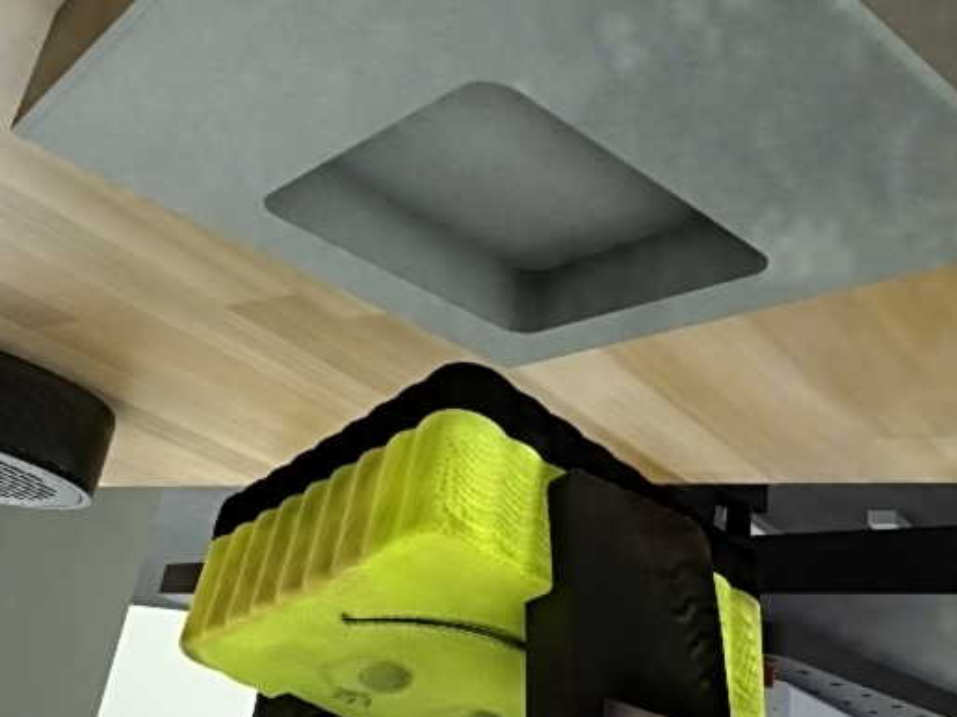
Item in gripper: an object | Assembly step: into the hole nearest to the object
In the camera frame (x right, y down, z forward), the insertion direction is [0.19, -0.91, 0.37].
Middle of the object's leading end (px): [482, 533]
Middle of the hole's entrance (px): [506, 233]
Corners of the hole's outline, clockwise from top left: [250, 203], [487, 70], [784, 266], [518, 337]
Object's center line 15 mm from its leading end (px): [465, 643]
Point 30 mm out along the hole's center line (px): [469, 432]
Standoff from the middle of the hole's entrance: 43 mm
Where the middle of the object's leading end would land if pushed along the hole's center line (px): [534, 231]
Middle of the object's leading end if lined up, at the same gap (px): [451, 531]
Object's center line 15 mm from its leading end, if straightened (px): [461, 654]
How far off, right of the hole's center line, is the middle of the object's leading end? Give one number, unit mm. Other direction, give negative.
4
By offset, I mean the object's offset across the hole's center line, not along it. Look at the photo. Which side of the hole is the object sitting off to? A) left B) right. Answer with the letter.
B
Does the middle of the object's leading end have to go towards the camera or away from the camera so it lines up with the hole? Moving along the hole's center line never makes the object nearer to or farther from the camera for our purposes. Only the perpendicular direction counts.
Away
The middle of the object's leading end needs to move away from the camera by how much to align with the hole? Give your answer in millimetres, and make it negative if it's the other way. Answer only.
2
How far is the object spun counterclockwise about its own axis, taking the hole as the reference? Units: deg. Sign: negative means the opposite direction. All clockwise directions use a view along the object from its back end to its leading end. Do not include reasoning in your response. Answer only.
1
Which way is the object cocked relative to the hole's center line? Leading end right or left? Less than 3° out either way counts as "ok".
ok
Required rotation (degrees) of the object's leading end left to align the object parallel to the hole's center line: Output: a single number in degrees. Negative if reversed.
-1
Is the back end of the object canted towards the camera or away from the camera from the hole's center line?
Towards
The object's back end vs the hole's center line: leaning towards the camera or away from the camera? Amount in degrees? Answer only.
19° towards
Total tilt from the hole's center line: 19°
